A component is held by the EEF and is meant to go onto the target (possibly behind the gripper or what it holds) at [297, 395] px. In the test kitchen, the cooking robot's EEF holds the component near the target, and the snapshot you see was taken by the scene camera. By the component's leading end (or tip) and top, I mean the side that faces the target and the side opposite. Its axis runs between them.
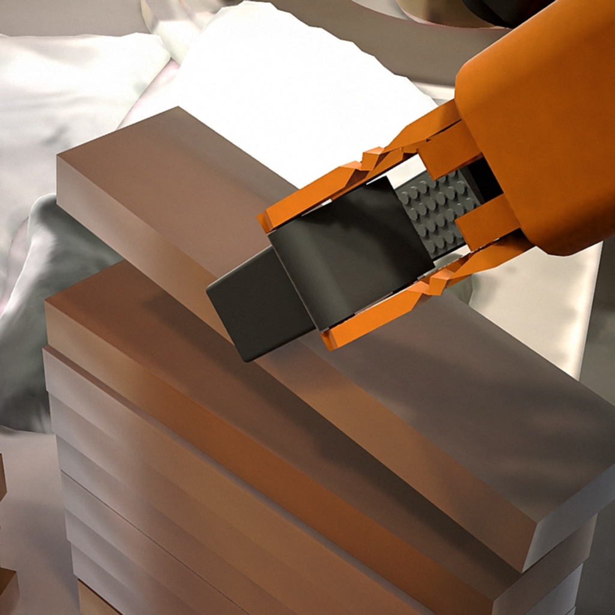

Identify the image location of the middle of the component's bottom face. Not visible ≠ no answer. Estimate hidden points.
(322, 332)

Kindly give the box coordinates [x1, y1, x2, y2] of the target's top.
[42, 243, 600, 602]

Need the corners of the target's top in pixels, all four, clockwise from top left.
(42, 299), (153, 243), (600, 509), (493, 602)

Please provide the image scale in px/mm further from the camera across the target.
2.2

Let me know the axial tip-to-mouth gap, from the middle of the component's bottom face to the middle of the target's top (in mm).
29.8

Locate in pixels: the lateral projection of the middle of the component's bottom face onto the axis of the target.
(300, 311)

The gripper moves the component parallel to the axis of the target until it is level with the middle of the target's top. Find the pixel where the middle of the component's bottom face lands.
(318, 417)

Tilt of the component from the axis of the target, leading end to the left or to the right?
left

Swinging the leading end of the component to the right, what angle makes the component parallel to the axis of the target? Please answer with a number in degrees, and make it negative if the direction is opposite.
5

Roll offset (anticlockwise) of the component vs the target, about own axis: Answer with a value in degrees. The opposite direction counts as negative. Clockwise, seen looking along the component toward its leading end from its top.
-2

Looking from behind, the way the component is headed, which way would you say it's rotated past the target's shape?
Clockwise.

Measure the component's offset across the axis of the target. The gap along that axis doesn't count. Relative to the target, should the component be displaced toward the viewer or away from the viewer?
Away from the viewer

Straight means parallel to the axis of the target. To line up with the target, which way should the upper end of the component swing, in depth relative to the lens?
Away from the lens

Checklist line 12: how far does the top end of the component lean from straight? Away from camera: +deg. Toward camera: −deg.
-4°
